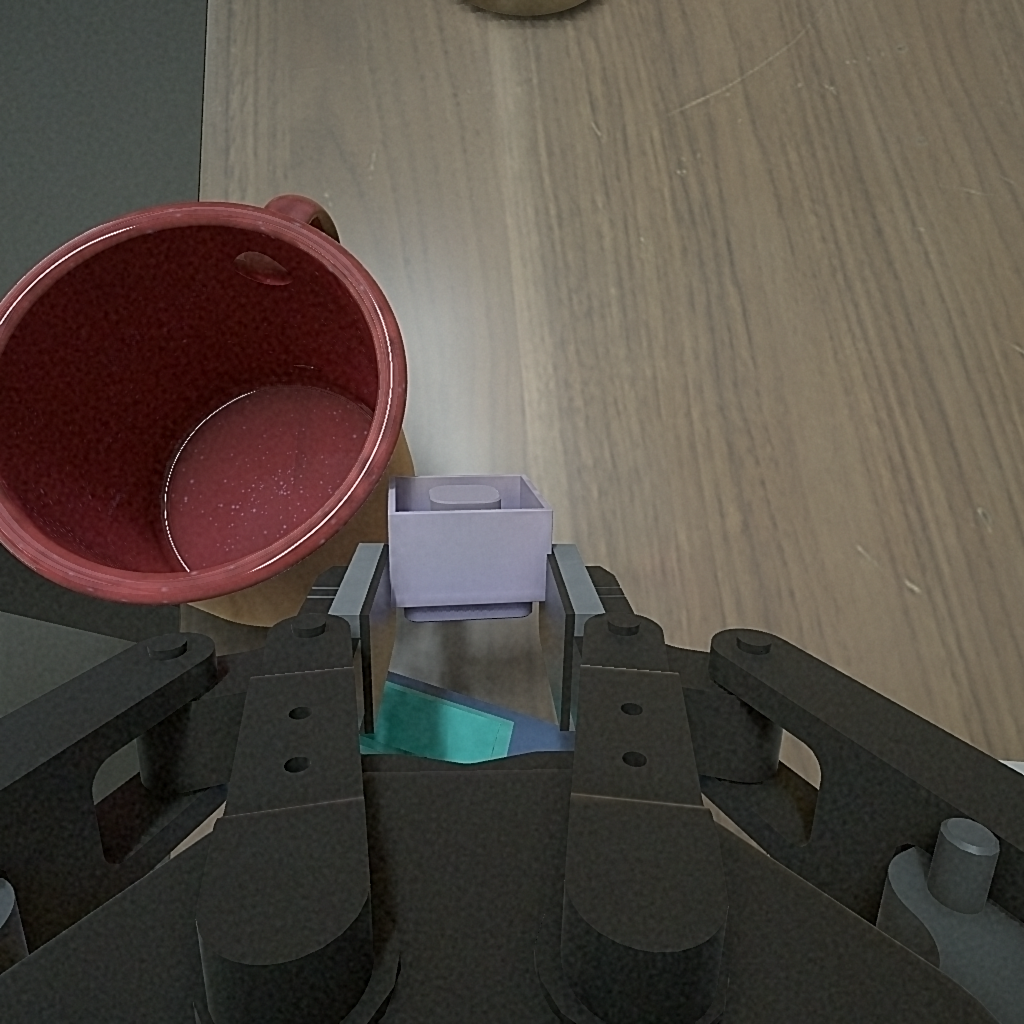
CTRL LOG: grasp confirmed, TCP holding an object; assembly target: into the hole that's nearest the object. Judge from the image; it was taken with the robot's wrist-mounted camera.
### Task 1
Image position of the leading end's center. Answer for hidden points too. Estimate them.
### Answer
(464, 596)

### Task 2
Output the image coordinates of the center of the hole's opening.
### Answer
(423, 728)

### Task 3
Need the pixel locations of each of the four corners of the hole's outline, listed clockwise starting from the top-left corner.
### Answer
(374, 682), (500, 722), (483, 785), (329, 735)

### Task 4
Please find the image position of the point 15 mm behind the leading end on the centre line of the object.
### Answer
(464, 531)

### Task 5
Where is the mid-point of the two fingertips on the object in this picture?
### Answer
(468, 598)

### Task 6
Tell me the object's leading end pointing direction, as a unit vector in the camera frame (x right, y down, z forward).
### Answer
[-0.02, 0.96, 0.27]

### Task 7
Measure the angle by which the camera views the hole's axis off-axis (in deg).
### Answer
66

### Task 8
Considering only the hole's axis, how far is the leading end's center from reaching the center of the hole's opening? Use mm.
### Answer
31.1 mm

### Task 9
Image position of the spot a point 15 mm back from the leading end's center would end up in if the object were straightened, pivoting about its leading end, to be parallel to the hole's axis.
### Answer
(483, 531)

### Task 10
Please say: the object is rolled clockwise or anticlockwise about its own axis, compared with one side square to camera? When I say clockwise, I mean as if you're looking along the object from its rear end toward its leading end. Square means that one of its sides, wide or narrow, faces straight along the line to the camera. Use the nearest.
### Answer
anticlockwise

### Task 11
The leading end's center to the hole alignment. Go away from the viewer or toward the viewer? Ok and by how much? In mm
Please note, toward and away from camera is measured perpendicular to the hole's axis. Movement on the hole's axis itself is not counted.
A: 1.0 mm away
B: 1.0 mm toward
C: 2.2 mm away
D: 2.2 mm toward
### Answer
D

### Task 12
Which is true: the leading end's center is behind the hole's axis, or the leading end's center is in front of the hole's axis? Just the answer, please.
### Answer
behind

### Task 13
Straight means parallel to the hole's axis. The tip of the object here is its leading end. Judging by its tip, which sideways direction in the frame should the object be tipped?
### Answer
Left

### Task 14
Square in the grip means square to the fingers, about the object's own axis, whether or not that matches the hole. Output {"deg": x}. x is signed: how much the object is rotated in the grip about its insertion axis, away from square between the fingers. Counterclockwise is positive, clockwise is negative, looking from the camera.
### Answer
{"deg": 6}

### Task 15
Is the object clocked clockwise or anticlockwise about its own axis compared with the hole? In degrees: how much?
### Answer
16° anticlockwise

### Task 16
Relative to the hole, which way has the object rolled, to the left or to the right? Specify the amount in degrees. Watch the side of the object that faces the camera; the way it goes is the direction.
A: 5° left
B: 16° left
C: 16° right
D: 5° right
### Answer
C

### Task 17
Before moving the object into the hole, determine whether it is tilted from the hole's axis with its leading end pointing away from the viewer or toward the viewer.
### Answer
away
